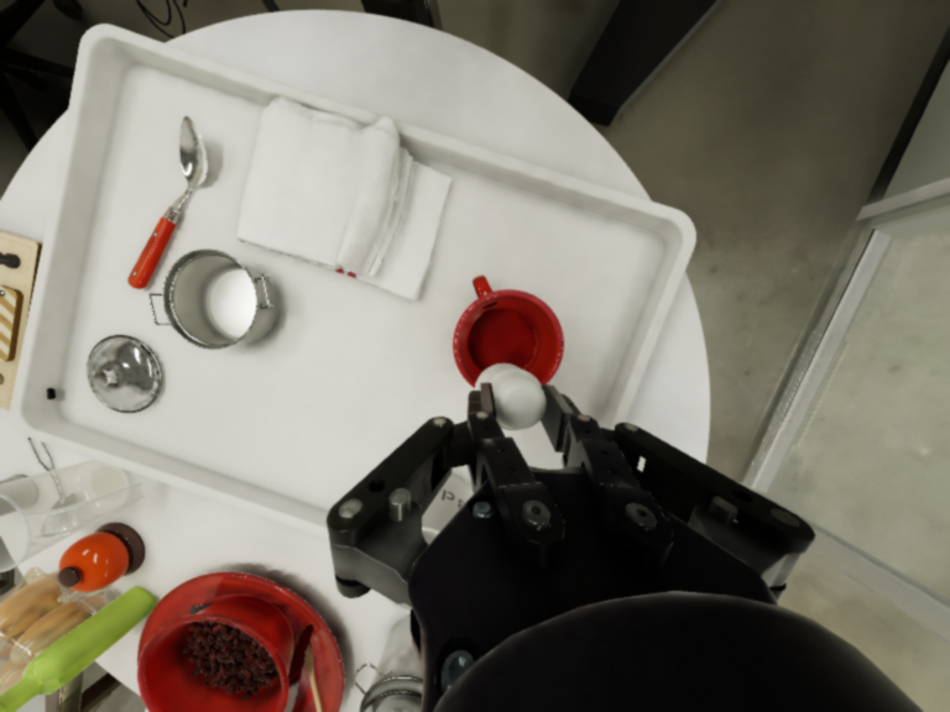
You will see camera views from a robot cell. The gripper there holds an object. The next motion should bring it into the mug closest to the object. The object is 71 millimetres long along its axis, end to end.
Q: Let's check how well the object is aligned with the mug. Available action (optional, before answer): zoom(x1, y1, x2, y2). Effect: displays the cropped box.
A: zoom(360, 170, 690, 500)
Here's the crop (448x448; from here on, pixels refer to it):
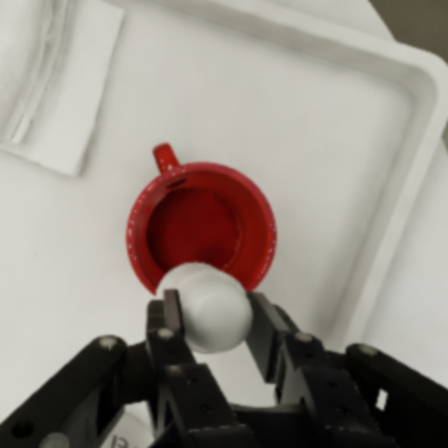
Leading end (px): [194, 302]
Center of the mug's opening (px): [201, 238]
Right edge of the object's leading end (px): [234, 302]
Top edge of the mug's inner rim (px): [202, 169]
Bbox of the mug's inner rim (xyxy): [133, 170, 270, 304]
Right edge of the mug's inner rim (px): [270, 238]
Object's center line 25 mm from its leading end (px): [201, 306]
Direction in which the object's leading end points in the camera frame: [-0.04, 0.05, 1.00]
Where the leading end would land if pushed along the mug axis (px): [193, 297]

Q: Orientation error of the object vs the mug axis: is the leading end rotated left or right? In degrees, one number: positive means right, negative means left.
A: -5

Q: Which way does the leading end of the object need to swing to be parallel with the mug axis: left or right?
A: Right

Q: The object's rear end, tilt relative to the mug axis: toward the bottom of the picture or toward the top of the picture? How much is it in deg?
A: 7° up

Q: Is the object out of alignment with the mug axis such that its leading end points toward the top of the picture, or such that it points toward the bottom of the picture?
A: Down

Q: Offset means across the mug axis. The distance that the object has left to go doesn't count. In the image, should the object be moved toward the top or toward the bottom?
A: Top

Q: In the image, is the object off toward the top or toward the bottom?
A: Bottom
